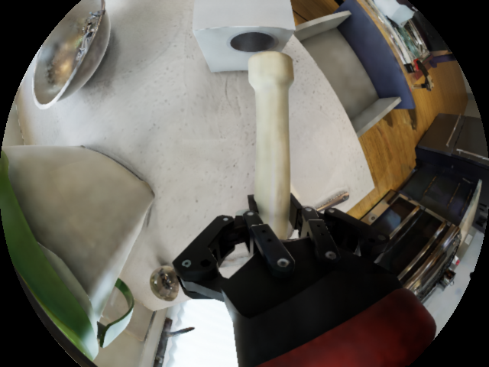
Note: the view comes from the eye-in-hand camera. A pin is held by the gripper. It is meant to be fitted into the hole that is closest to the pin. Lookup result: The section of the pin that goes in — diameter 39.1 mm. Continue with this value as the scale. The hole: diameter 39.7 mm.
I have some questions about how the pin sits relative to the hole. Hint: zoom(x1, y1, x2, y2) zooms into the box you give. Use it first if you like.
zoom(170, 0, 390, 220)
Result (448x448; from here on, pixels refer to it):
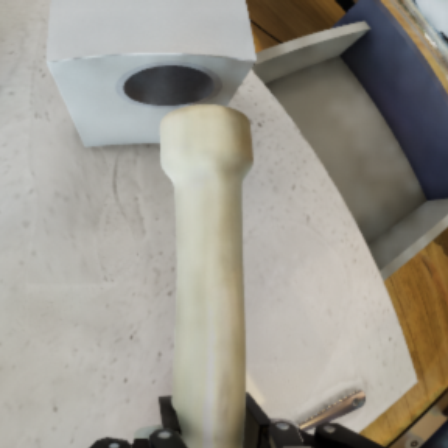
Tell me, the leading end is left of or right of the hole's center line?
right
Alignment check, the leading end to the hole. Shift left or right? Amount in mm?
left, 14.5 mm
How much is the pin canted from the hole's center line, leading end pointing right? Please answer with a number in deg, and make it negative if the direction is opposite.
0.6
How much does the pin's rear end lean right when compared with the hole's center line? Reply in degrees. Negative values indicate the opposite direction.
-0.6
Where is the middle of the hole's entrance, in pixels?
x=169, y=87
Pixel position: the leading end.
x=205, y=120
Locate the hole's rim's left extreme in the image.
x=124, y=91
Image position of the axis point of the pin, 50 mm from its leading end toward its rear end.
x=209, y=229
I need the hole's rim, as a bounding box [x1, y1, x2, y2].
[123, 65, 214, 105]
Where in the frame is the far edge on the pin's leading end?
x=204, y=135
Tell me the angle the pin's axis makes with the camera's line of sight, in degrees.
65.9°
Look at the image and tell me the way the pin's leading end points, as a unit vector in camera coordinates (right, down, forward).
[-0.03, -0.95, -0.30]
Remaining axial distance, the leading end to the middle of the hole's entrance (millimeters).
17.6 mm
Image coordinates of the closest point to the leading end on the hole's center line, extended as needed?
x=171, y=120
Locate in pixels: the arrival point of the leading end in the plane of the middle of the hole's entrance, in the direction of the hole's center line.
x=202, y=87
